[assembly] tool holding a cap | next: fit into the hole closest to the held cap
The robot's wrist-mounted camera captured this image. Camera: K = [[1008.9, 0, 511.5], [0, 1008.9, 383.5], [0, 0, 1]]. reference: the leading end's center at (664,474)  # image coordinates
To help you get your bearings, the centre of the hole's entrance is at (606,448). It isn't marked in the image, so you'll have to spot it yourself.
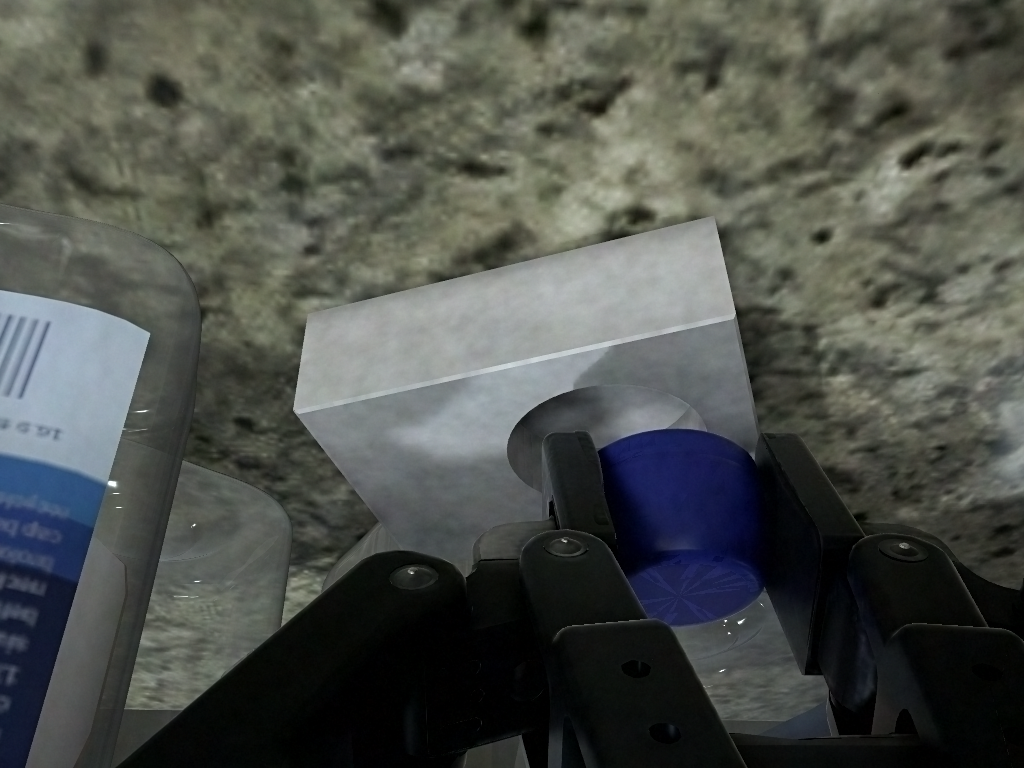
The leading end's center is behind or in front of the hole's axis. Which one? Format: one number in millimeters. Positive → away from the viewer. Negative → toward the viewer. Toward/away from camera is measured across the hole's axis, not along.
-5.9

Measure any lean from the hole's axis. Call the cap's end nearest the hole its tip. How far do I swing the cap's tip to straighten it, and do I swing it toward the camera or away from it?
3°, away from the camera

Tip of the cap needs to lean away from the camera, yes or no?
Yes

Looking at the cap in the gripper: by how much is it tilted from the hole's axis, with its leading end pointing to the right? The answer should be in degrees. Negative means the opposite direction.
1

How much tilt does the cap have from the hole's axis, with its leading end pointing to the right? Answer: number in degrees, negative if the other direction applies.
1
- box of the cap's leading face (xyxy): [575, 423, 755, 519]
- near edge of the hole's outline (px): (597,385)
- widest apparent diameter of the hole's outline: 201 px
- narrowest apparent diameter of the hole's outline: 119 px
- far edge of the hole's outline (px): (615,503)
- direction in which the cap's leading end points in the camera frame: [0.00, -0.80, 0.61]
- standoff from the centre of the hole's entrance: 11.1 mm
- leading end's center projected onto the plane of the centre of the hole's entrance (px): (657,423)
